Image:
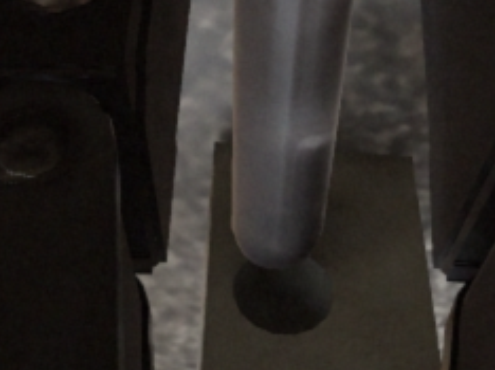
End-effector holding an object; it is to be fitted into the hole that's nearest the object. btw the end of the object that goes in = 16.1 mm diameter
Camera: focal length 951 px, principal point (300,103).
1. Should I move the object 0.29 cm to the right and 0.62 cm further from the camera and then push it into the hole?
No. That move goes the wrong way. Tilt the object's rear end 4 degrees to the right, pivoting on its leading end. Shift the object 0.29 cm to the right and 0.62 cm nearer to the camera. Then slide it straight in.
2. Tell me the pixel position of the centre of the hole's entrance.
(283,290)
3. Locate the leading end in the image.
(276,237)
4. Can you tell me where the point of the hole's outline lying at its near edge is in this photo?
(275,334)
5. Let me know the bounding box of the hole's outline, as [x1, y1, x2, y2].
[233, 249, 333, 334]
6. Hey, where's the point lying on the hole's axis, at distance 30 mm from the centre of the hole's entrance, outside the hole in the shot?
(305,176)
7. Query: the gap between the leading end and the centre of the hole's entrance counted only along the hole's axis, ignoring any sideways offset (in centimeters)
0.65
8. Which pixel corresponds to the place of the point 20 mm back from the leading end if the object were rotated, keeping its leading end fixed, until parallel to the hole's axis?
(290,159)
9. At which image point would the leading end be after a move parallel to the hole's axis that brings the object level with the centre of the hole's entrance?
(272,259)
